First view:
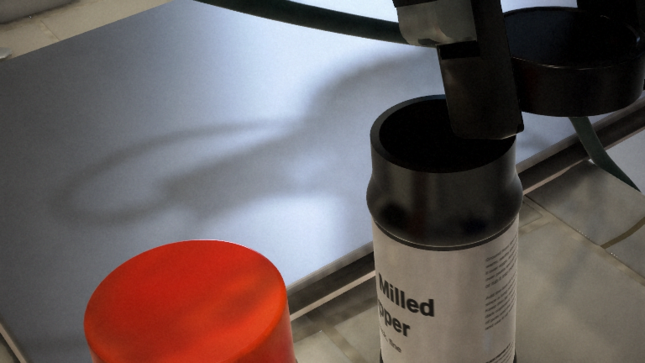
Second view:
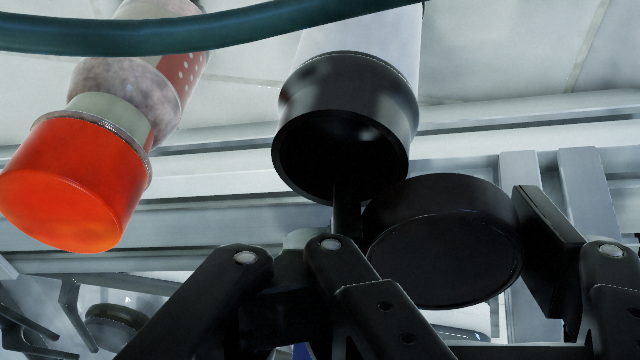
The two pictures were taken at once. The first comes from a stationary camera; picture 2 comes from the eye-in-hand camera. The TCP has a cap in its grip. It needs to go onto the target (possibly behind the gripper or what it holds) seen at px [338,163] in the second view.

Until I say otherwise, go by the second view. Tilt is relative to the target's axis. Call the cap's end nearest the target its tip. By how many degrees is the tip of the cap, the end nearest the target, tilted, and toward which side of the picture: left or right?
6° to the left
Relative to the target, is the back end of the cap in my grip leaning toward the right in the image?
Yes
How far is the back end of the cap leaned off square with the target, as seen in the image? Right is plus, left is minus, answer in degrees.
6°
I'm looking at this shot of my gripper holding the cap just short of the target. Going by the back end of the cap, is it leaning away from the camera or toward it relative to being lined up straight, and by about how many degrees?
Toward the camera, 3°
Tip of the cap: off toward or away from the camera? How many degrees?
Away, 3°
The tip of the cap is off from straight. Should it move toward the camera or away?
toward
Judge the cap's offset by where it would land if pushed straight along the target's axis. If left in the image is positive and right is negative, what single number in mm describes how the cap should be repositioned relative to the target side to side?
+30 mm
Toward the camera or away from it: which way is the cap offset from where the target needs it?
Away
